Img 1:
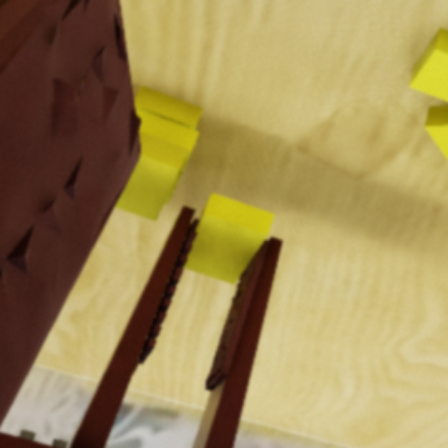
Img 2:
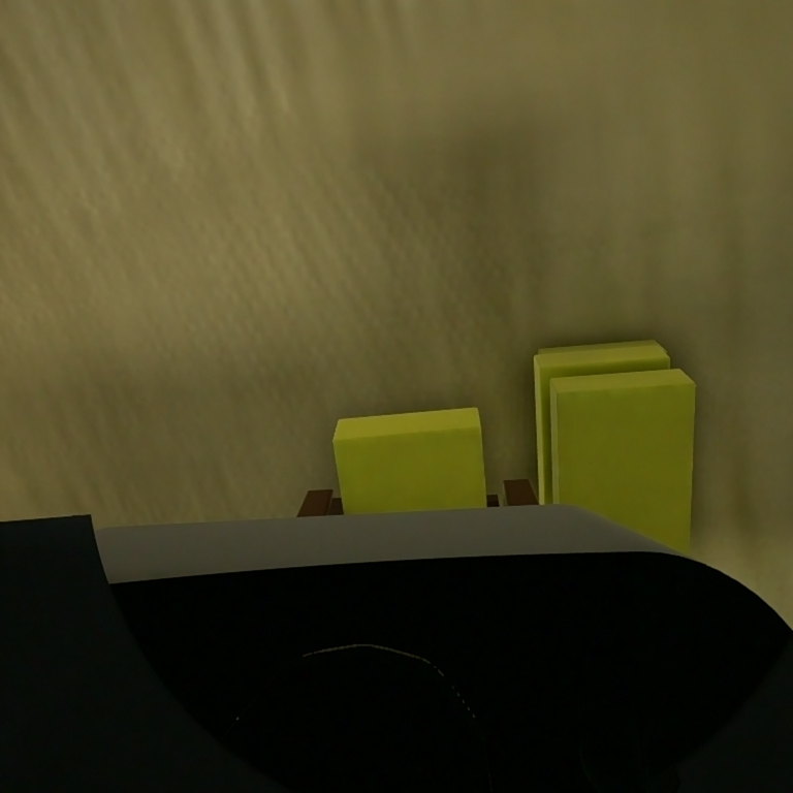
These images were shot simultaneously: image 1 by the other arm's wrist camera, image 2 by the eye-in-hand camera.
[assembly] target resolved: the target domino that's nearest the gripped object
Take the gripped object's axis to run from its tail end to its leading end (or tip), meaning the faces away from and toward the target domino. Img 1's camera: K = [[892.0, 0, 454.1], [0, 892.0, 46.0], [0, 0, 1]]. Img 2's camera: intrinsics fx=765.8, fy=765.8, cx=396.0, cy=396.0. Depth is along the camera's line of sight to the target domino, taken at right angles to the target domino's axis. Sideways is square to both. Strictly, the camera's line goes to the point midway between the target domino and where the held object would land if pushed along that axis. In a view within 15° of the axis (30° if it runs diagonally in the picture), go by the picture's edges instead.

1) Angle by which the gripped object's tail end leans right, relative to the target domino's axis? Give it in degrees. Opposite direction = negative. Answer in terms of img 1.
0
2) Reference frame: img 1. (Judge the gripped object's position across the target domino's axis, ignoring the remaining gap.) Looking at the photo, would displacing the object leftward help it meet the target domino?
Yes
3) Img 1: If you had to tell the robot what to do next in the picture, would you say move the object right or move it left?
I'd say move it left.
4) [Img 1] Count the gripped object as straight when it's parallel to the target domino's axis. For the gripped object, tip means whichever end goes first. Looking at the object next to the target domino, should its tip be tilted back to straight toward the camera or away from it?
Its tip should be tilted back toward the camera.
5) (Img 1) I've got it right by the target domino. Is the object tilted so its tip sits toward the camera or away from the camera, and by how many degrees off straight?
Tip away from the camera, 2°
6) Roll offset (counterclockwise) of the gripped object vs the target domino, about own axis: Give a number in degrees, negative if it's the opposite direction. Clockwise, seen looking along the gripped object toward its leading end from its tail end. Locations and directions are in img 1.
1
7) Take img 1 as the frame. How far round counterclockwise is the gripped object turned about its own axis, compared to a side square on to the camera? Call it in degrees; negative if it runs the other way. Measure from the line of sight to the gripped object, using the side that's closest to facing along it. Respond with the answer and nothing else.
-4
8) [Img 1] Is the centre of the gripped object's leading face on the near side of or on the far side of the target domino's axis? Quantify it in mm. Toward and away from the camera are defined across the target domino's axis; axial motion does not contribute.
1.5 mm to the far side
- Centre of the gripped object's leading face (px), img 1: [227, 230]
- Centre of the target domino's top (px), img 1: [136, 186]
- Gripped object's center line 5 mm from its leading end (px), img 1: [222, 244]
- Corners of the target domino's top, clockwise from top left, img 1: [113, 145], [180, 169], [156, 222], [96, 201]
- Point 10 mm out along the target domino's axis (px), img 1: [124, 214]
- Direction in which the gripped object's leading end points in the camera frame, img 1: [0.16, -0.76, 0.63]
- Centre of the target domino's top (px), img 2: [625, 525]
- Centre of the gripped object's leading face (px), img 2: [422, 548]
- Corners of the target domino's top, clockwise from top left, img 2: [555, 391], [697, 381], [687, 644], [561, 650]
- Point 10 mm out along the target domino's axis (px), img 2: [642, 558]
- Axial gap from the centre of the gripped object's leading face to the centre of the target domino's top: 3.9 mm
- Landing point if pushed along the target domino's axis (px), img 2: [422, 535]
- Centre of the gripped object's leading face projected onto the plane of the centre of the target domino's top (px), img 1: [231, 220]
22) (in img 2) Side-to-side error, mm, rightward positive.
-31.1 mm
